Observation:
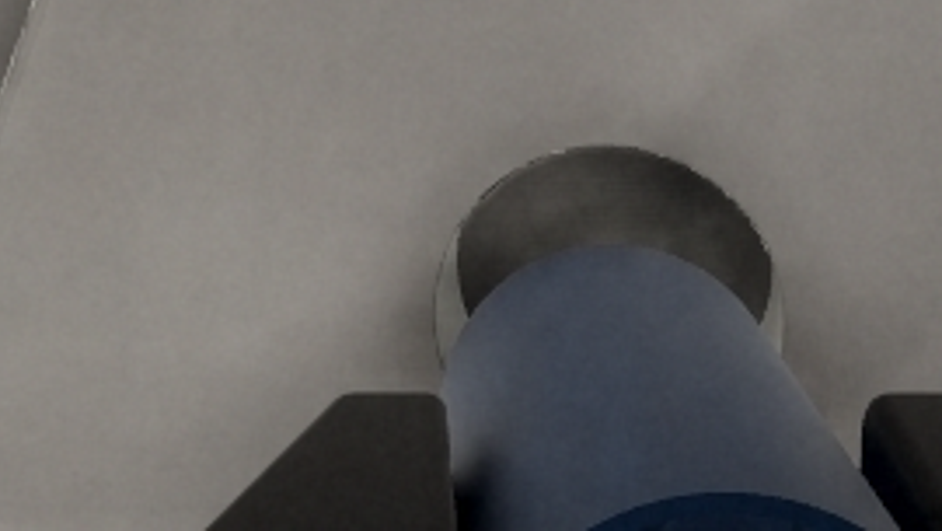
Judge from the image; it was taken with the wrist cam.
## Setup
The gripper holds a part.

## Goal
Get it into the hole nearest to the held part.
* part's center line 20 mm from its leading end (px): (646, 516)
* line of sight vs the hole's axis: 12°
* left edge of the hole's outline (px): (434, 314)
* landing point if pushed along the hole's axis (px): (614, 389)
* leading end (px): (611, 414)

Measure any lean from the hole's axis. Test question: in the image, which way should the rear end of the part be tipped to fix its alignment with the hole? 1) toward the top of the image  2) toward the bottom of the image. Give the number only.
2

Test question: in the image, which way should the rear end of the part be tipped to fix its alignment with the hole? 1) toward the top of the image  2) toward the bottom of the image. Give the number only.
2

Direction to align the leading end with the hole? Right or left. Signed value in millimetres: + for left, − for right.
0
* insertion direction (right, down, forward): [0.13, -0.02, 0.99]
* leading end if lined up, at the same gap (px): (605, 341)

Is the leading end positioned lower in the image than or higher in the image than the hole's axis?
lower

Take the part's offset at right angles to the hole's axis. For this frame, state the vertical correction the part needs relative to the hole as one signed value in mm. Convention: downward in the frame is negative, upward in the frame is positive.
+3 mm

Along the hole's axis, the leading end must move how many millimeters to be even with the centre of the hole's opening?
Hard to tell from nearly end-on: probably 0 to 10 mm. A look from the side would settle it.
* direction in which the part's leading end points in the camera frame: [0.04, 0.03, 1.00]

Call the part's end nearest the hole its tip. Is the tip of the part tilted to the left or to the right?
The tip is tilted to the left.
